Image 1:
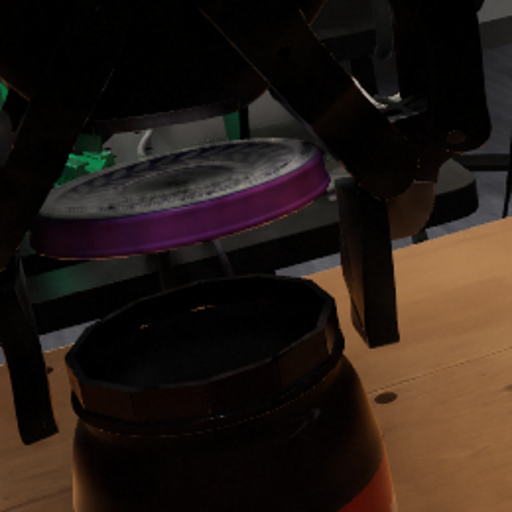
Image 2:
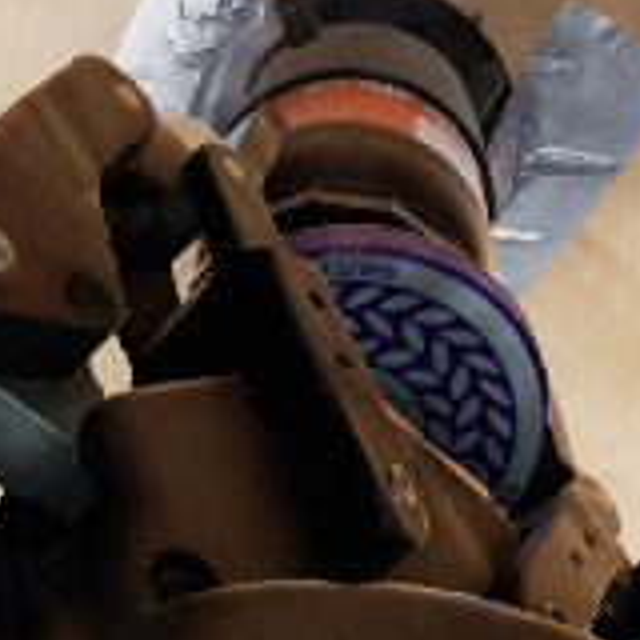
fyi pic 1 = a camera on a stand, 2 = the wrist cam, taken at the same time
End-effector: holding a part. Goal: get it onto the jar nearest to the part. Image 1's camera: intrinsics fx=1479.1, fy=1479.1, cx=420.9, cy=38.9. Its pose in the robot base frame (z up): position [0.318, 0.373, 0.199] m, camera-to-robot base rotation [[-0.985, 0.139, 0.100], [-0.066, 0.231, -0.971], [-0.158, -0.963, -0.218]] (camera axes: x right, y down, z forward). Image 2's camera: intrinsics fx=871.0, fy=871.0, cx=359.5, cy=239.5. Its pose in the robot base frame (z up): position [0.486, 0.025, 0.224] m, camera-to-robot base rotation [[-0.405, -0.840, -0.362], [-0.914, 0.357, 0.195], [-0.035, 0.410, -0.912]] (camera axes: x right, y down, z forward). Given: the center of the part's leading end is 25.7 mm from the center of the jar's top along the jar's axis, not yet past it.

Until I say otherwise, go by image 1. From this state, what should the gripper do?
Swing the part's tail end 4.8 degrees towards the camera, pivoting on its leading end. Move the part 0.0012 m left and 0.0053 m towards the camera. Then guide it straight on.
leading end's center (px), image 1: (182, 210)
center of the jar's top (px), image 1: (201, 327)
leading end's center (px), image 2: (351, 406)
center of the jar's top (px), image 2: (332, 341)
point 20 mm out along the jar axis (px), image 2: (325, 398)
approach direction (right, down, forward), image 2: [0.03, -0.41, 0.91]
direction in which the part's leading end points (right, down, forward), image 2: [-0.03, -0.36, 0.93]
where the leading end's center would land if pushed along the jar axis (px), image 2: (356, 330)
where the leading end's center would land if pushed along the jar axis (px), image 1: (204, 317)

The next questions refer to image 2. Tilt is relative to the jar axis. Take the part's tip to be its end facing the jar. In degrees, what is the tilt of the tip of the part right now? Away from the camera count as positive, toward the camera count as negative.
+3.3°

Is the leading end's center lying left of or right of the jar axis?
right
